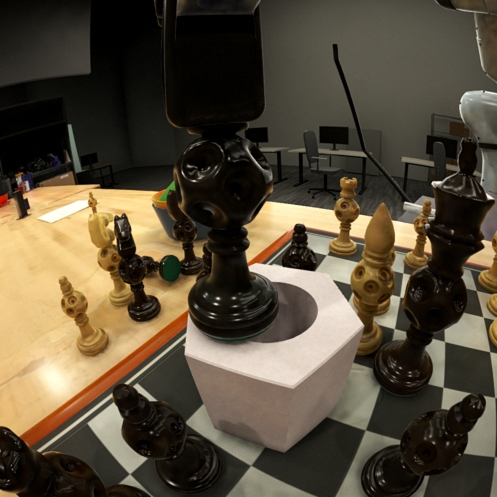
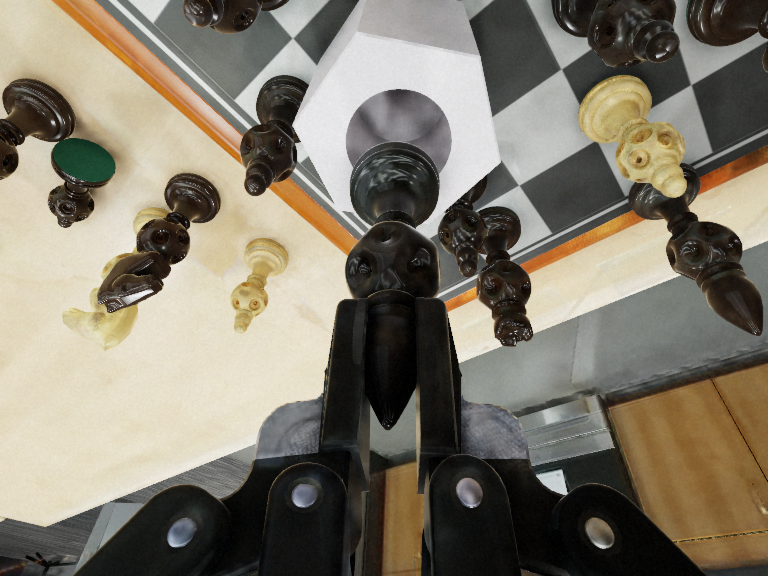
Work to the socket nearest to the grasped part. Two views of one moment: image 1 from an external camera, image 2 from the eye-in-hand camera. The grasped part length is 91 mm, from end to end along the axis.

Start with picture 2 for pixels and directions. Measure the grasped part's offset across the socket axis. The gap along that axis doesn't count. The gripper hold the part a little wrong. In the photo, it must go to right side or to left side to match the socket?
Right side
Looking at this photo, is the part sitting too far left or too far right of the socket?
It's sitting too far left.
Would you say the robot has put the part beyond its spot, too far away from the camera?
Yes
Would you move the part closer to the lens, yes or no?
Yes
